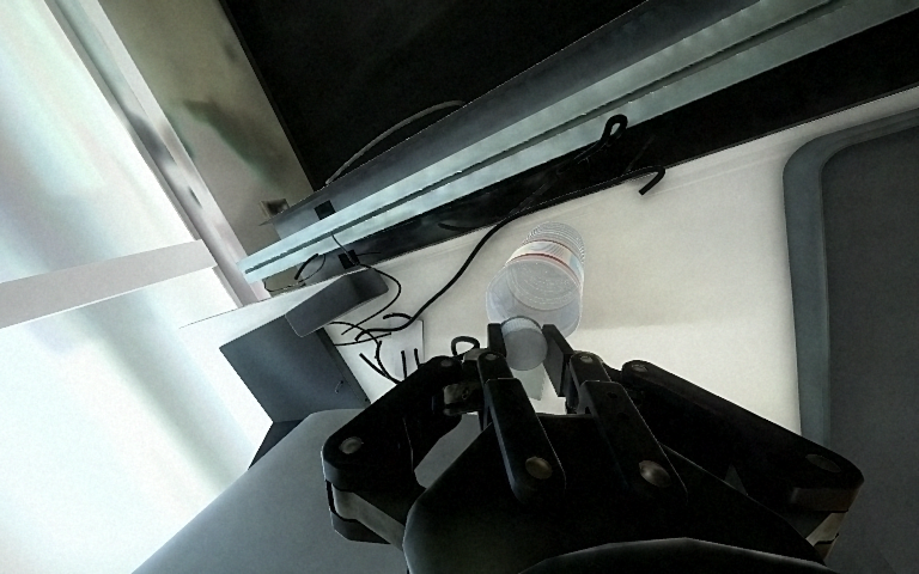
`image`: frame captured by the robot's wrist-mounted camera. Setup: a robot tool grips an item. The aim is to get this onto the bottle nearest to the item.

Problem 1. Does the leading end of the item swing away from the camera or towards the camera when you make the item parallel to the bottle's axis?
Towards
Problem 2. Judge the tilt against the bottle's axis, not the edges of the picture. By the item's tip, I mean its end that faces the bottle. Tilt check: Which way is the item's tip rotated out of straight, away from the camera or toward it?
The tip is rotated 15° away from the camera.
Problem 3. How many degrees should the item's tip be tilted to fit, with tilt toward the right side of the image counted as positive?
17°
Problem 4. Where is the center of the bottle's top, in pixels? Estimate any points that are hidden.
(521, 329)
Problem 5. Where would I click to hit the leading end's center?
(518, 337)
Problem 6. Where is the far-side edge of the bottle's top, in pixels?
(515, 344)
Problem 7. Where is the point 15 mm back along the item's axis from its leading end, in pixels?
(523, 349)
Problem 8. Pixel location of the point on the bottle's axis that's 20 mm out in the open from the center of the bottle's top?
(514, 348)
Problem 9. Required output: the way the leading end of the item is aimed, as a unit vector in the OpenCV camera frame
[0.04, -0.25, 0.97]
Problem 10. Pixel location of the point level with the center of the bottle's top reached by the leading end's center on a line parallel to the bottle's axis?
(521, 329)
